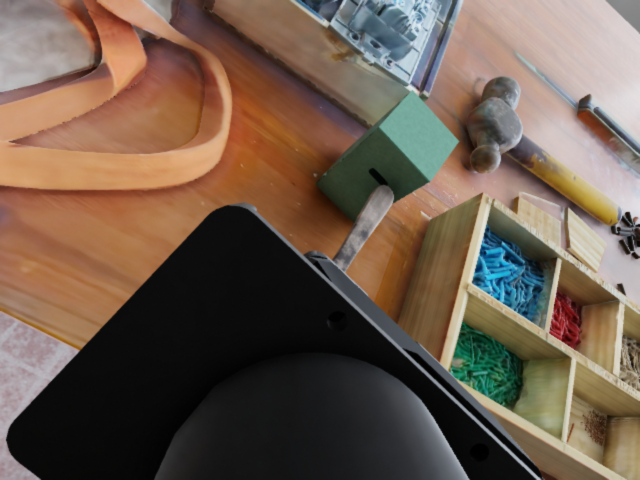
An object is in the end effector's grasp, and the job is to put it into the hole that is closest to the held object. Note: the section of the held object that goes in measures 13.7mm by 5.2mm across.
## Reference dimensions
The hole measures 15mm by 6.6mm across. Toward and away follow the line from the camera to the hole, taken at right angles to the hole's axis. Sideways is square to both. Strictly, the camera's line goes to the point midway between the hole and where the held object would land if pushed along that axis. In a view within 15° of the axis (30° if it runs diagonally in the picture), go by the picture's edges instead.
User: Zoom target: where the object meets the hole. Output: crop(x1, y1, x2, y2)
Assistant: crop(340, 160, 440, 260)
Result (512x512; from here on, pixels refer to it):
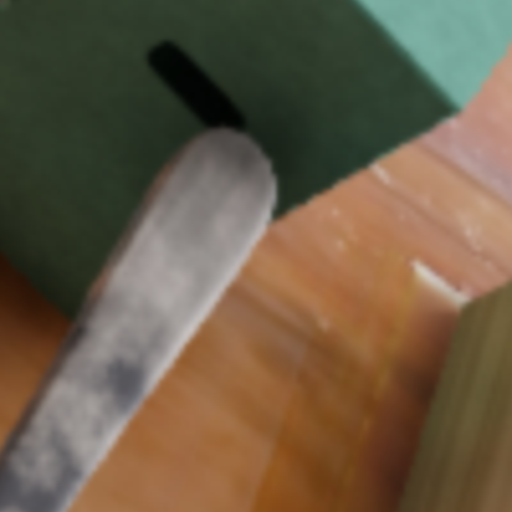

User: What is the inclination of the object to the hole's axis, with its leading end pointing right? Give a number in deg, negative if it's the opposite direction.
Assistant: -3

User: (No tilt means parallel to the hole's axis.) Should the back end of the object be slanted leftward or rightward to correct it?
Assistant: It should be slanted leftward.

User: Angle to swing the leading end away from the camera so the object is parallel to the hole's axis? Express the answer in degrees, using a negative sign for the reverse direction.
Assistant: -13

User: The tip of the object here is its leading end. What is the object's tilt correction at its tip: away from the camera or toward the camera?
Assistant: The tip needs 13° toward the camera.

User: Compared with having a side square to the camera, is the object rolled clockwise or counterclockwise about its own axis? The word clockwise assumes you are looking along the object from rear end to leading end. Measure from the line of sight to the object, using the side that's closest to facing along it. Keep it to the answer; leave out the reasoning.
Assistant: Clockwise

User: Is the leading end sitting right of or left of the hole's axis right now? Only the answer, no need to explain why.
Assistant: Right

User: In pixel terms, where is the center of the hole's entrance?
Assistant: (196, 90)

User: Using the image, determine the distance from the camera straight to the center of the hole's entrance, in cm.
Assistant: 27.3 cm

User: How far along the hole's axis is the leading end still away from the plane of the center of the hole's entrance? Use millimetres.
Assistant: 3.2 mm

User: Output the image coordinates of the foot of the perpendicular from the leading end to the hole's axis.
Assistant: (183, 106)

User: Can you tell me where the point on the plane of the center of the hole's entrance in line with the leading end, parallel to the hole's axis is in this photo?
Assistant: (257, 135)

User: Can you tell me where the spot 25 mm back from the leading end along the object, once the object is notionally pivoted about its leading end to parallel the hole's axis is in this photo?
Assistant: (141, 283)
